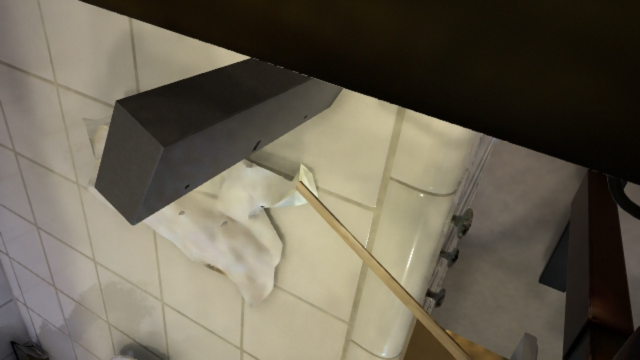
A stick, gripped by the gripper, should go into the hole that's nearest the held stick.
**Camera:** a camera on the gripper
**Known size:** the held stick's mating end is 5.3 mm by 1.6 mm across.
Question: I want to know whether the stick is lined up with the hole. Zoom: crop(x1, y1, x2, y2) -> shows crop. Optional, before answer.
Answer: crop(230, 110, 360, 240)
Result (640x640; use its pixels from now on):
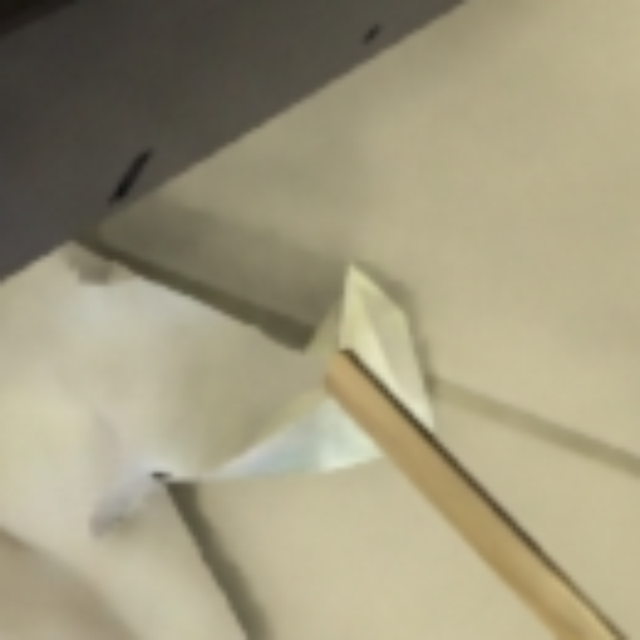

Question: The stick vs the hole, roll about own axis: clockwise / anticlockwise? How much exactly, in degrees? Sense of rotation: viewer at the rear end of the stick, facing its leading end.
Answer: Hard to tell from this view: somewhere between 31° clockwise and 9° anticlockwise. I'd look again from closer, or from another side.

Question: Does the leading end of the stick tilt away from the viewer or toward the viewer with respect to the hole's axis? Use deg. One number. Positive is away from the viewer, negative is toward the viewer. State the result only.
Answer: 18

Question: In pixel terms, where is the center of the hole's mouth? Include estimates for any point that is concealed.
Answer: (131, 176)

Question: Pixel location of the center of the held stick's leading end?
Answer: (333, 365)

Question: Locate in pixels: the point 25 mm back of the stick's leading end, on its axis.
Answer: (513, 551)

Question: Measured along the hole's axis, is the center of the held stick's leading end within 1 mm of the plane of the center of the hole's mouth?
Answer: no

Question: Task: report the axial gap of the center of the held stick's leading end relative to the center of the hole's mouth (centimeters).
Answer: 2.63 cm

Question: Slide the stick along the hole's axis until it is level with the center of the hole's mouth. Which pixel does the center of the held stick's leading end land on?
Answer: (130, 173)

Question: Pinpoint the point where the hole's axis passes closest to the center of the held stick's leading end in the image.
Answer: (333, 367)
